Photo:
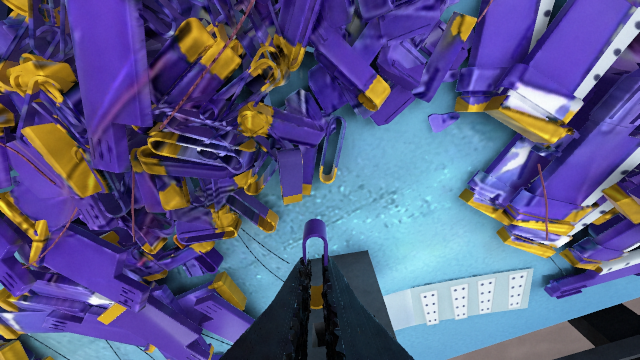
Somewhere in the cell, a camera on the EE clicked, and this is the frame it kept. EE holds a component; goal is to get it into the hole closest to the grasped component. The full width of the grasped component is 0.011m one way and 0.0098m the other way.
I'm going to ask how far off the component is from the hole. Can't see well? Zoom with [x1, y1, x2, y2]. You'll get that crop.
[240, 160, 440, 360]
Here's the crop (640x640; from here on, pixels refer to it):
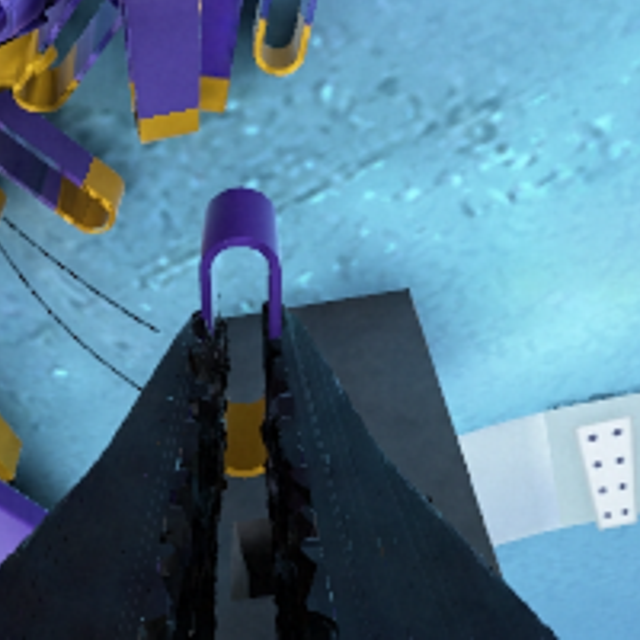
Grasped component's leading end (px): (244, 442)
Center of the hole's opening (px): (263, 555)
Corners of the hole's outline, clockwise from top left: (232, 522), (293, 514), (298, 592), (230, 601)
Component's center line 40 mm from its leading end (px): (239, 211)
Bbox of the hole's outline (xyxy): [230, 514, 298, 601]
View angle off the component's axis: 38.3°
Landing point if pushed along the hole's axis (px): (282, 572)

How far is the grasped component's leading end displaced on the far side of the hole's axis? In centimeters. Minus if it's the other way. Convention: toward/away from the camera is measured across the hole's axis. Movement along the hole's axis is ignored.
-0.37

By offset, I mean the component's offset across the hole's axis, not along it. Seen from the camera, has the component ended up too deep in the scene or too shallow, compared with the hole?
Too shallow

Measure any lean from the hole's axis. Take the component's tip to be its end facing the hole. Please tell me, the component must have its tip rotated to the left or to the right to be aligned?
To the right.

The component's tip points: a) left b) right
a

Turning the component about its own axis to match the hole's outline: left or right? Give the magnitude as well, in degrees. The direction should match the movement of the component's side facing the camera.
Left, 0.2°
